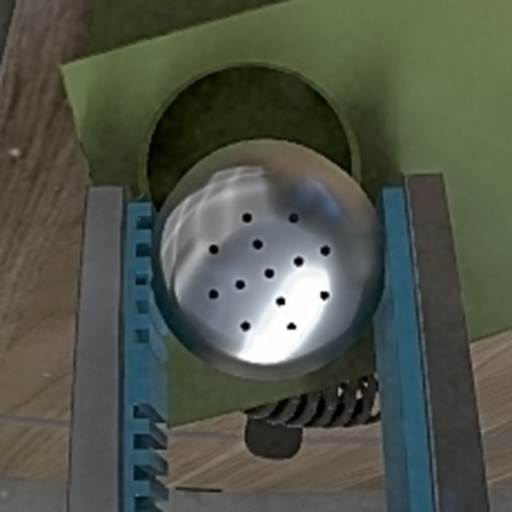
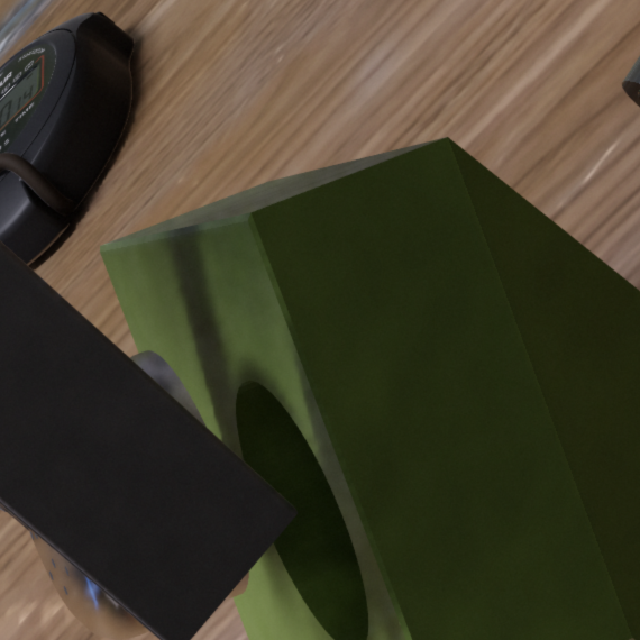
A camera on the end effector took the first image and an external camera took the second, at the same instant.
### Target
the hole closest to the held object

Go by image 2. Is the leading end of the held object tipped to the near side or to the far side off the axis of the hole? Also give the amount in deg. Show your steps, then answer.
Leading end at (193, 472)
10 mm back along its center line: (121, 501)
If it were straight, that would be at (122, 502)
The difference has a component of 0.0 px to the far side
At about 1.63 px/mm, that's 0.0 / 1.63 = 0.0 mm
Its tail end leans asin(0.0 / 10) = 0° that way
Answer: 0°

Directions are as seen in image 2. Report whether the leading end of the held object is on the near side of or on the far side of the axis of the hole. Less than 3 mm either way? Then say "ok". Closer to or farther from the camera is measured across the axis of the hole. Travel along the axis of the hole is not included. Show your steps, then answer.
Leading end at (193, 472), hole at (300, 516)
Gap along the axis ≈ 11.4 mm
Pushed straight in, it lands at (272, 439)
Its miss has a component of 3.7 px to the near side
Scale that way ≈ 1.96 px/mm
Offset = 3.7 / 1.96 = 1.9 mm
Answer: ok

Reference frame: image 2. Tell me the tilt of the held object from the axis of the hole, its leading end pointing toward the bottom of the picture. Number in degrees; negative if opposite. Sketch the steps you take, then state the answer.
Leading end at (193, 472)
10 mm back along its center line: (121, 501)
If it were straight, that would be at (122, 502)
The difference has a component of 1.0 px toward the top of the picture
At about 7.84 px/mm, that's 1.0 / 7.84 = 0.1 mm
Its tail end leans asin(0.1 / 10) = 1° that way, so its leading end points toward the bottom of the picture
Answer: 1

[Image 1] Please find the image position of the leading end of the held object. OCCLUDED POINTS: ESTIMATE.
(265, 245)

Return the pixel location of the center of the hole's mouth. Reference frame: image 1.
(249, 174)

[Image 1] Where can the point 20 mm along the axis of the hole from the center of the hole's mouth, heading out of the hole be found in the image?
(249, 184)

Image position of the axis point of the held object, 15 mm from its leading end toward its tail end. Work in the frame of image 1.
(267, 264)

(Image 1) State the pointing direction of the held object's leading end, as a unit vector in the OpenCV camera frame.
[-0.03, -0.02, 1.00]

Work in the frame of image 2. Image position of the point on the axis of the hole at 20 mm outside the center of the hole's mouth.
(161, 575)

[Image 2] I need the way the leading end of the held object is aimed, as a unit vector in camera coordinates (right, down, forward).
[0.87, -0.35, 0.33]

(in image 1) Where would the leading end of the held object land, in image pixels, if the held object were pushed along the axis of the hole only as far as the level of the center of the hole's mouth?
(263, 235)
